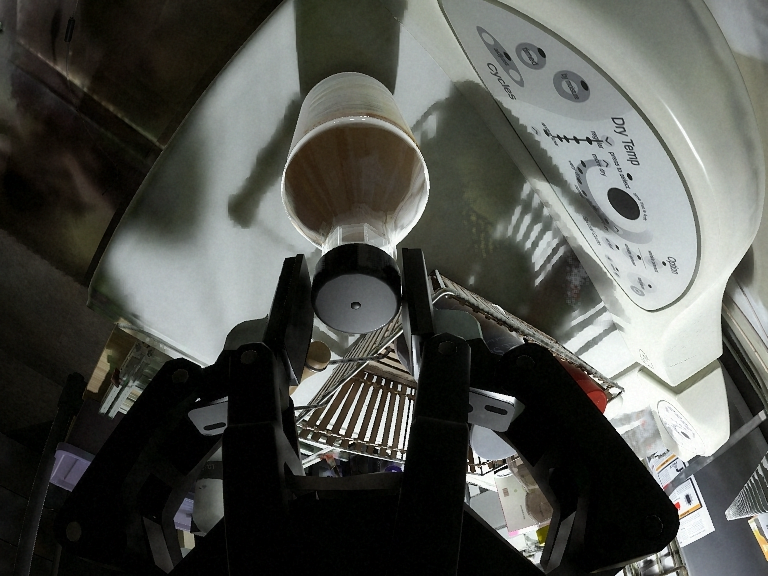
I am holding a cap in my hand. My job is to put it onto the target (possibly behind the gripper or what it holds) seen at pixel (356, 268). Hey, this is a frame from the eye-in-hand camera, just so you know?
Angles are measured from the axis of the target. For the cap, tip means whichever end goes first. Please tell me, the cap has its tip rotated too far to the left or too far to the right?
Too far to the right.

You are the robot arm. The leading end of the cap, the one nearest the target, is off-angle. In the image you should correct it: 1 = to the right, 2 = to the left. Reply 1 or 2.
2

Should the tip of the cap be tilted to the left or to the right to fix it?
The tip should be tilted to the left.

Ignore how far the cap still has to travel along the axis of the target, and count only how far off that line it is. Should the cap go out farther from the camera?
No

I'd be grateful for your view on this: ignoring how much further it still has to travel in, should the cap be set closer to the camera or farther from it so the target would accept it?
closer
